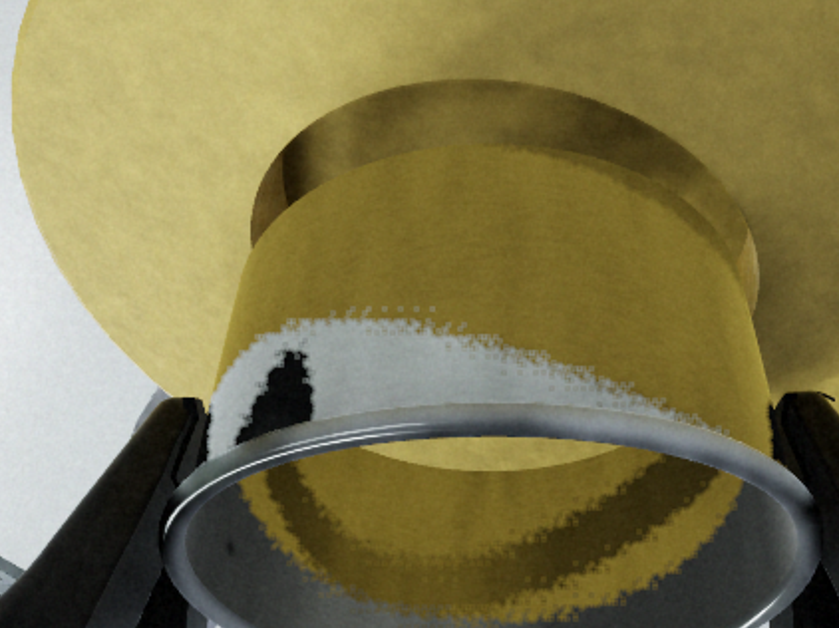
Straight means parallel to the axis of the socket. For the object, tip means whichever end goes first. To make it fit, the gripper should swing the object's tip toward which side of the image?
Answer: Right
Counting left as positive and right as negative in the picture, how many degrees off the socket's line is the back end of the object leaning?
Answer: -8°
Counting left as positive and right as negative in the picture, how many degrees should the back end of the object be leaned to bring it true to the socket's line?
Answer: 8°
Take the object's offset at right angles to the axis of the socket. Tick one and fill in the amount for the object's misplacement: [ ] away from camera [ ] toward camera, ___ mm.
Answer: Away from camera, 4.0 mm
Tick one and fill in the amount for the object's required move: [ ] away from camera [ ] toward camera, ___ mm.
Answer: Toward camera, 4.0 mm
